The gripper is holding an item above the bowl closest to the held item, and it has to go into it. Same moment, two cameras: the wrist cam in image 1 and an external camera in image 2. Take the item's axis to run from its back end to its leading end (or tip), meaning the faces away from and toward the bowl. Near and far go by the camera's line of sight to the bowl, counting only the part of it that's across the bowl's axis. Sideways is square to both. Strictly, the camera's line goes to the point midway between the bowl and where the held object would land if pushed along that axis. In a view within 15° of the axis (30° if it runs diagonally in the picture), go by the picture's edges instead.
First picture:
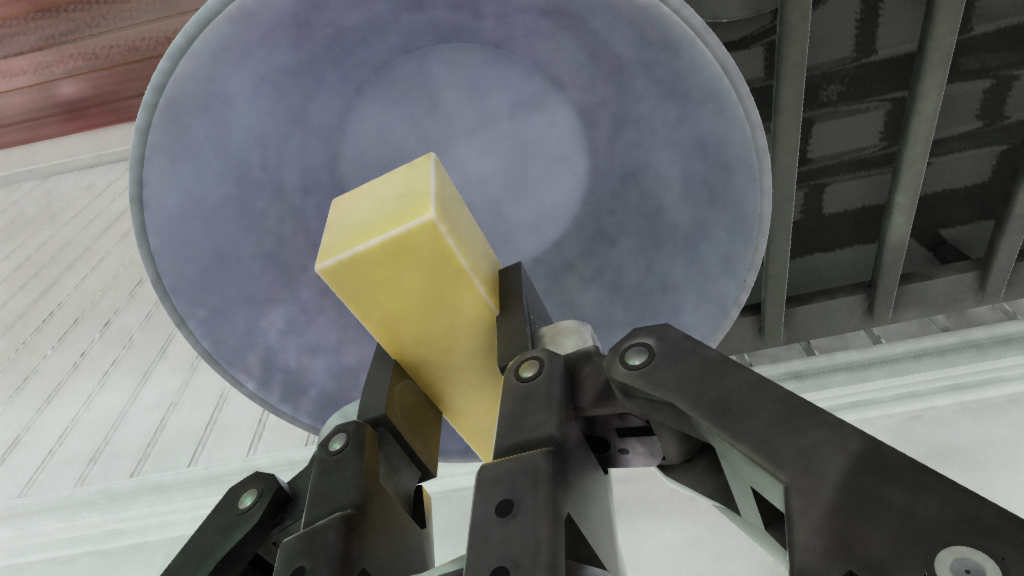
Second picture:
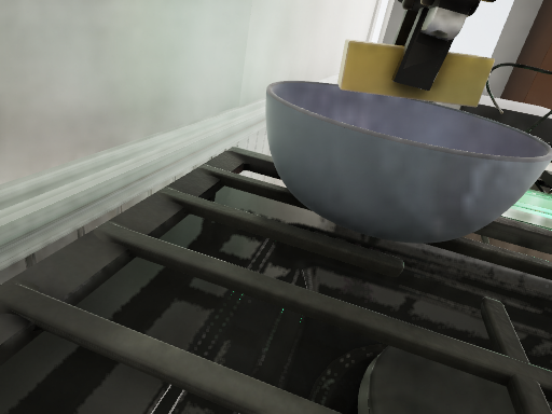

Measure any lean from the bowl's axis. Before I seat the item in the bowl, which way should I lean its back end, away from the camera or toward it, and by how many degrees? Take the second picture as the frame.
Away from the camera, by 3.0 degrees.
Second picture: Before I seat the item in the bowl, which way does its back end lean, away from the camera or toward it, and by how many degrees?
Toward the camera, by 3.0 degrees.
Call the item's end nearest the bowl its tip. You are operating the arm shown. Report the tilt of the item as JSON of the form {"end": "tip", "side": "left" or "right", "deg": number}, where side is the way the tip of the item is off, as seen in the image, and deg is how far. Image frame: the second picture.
{"end": "tip", "side": "right", "deg": 2.2}
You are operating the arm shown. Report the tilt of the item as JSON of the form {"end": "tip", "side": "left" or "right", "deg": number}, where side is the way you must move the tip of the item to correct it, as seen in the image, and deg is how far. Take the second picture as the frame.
{"end": "tip", "side": "left", "deg": 2.2}
